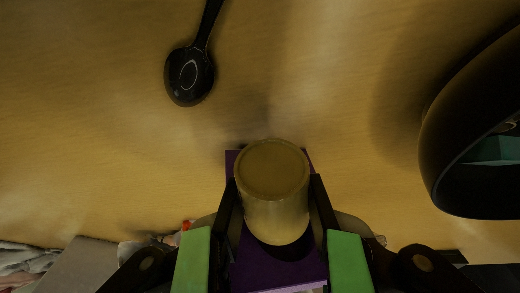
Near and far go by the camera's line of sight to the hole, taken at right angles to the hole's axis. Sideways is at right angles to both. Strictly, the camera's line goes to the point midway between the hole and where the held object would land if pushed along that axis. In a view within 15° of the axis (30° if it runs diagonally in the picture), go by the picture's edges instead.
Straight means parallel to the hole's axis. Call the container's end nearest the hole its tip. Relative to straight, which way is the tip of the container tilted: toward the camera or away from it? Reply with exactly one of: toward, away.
away

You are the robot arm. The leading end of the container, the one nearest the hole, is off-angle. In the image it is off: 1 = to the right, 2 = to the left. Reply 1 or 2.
1

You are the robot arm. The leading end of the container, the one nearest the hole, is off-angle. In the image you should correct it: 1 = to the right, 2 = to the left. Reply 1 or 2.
2

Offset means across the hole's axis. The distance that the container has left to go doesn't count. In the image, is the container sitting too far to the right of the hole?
No

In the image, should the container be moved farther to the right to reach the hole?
Yes

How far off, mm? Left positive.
9 mm
